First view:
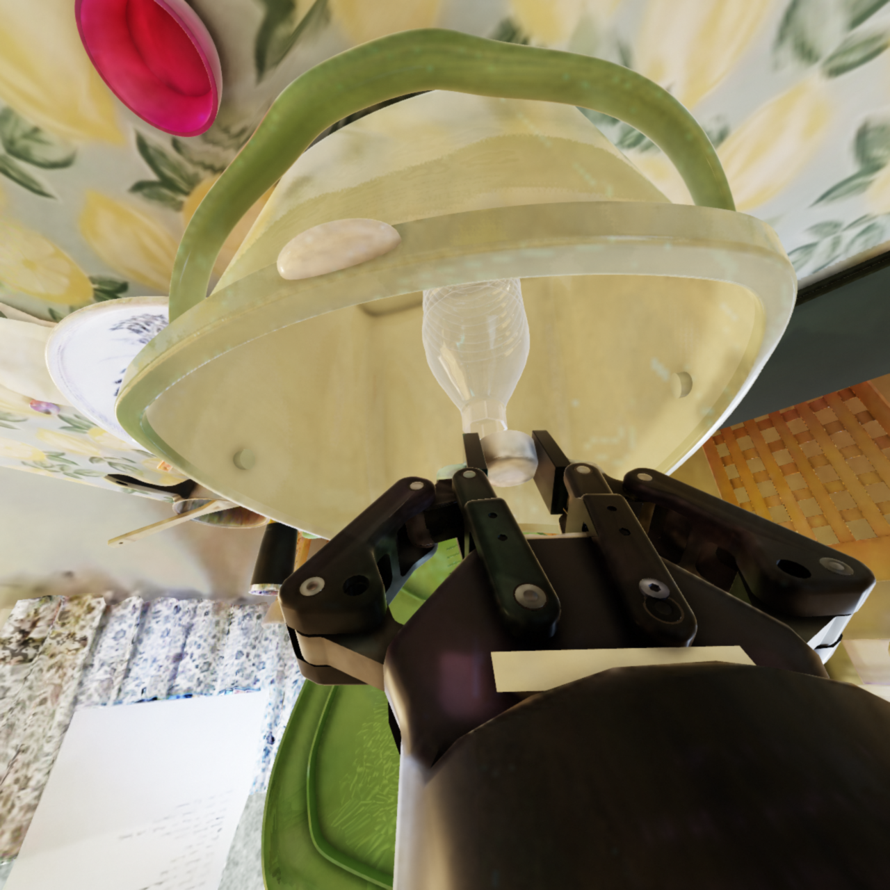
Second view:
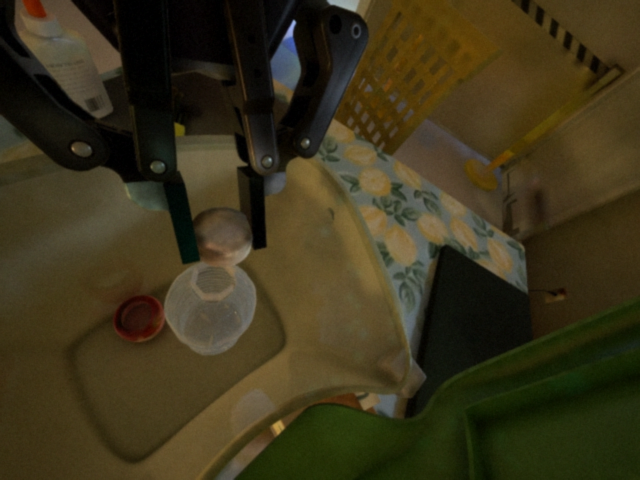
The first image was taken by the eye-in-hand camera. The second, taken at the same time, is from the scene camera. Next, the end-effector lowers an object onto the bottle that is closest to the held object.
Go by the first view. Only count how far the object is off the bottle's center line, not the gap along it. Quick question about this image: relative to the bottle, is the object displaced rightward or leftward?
It's displaced rightward.
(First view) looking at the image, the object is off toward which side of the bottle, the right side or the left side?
the right side
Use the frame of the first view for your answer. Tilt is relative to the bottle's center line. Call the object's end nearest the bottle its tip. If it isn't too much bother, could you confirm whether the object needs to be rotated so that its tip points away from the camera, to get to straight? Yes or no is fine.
No
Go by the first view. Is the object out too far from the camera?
No
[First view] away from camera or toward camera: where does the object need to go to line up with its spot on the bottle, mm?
away from camera, 9 mm
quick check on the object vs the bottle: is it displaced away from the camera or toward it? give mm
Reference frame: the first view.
toward the camera, 9 mm
